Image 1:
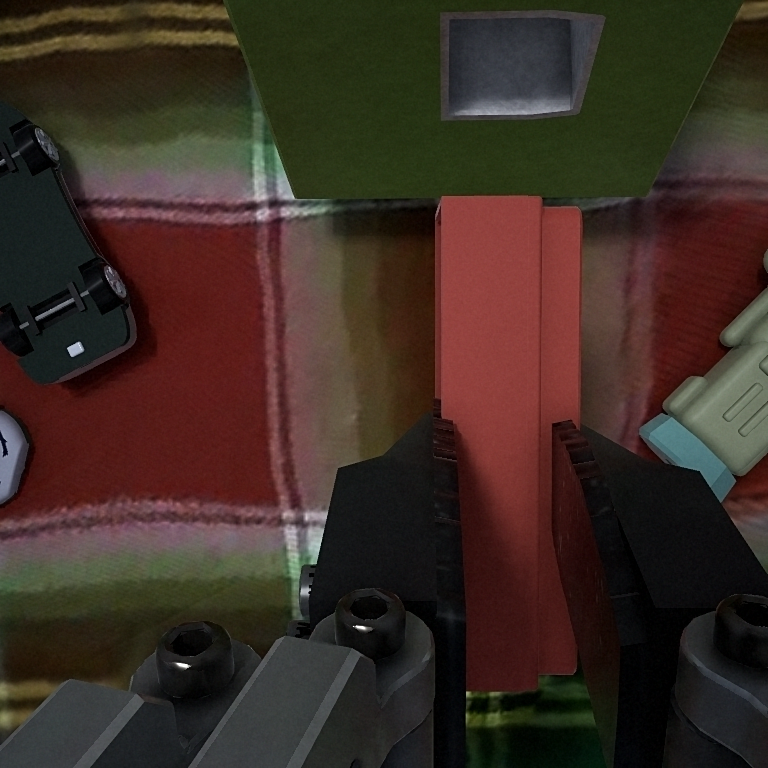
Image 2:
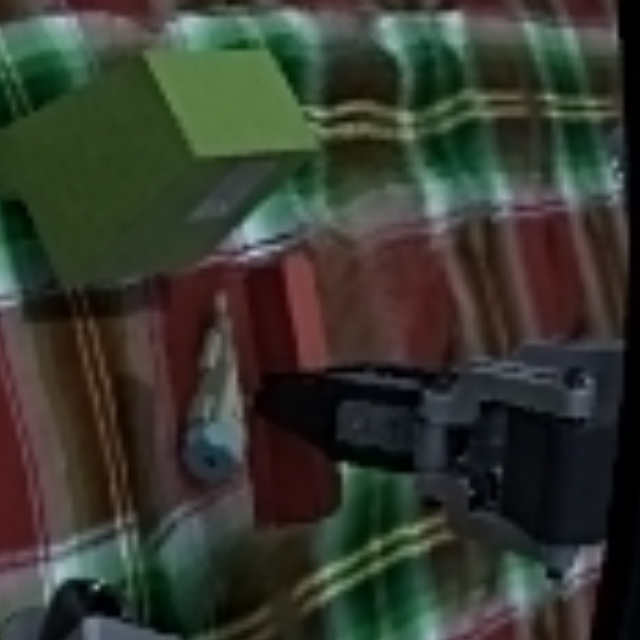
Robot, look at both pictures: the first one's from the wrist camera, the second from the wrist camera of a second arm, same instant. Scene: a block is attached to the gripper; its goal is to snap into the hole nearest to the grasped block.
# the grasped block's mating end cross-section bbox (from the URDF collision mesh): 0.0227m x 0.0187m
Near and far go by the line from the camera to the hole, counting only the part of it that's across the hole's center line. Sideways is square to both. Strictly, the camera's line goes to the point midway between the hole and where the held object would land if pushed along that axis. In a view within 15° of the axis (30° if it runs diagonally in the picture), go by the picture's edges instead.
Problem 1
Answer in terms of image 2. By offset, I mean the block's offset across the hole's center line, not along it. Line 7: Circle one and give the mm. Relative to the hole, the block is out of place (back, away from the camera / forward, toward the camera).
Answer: Forward, toward the camera, 3 mm
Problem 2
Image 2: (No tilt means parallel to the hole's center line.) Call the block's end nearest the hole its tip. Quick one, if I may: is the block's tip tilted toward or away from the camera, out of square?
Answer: Toward
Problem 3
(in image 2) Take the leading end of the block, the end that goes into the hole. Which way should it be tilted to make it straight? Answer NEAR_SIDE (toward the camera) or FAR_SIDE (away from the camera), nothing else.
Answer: FAR_SIDE
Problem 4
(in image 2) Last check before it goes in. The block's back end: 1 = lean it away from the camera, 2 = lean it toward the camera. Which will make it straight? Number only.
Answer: 2
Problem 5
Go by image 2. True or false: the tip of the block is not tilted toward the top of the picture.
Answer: False
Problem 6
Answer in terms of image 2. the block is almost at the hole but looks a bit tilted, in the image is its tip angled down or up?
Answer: its tip is angled up.
